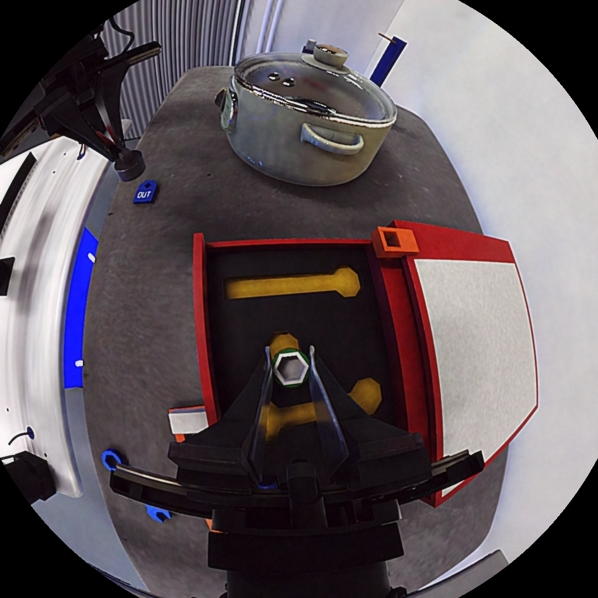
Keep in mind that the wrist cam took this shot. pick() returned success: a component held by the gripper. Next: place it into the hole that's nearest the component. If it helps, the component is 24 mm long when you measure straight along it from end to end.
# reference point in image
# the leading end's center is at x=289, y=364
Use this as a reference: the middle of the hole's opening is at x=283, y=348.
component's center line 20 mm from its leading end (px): x=290, y=367
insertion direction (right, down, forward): [-0.24, 0.26, 0.93]

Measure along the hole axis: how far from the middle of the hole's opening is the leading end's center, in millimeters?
Hard to tell when looking along the axis: about 0 to 11 mm. A side view would settle it.
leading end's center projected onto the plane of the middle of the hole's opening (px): x=287, y=364

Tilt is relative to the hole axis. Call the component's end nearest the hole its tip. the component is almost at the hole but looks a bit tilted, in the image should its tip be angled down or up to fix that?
its tip should be angled down.

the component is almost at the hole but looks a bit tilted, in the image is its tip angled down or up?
its tip is angled up.

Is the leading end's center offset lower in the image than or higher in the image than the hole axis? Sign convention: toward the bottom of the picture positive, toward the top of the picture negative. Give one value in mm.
10.3

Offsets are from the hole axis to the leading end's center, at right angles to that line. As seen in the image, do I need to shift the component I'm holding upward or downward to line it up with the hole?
upward

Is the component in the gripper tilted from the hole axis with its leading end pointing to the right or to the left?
right

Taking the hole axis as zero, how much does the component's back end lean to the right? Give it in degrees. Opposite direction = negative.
-9

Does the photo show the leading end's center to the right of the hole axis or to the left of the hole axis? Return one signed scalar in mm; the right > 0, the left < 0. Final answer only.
2.7

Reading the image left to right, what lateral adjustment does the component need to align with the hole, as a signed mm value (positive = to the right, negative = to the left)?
-2.7 mm
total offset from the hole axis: 10.7 mm
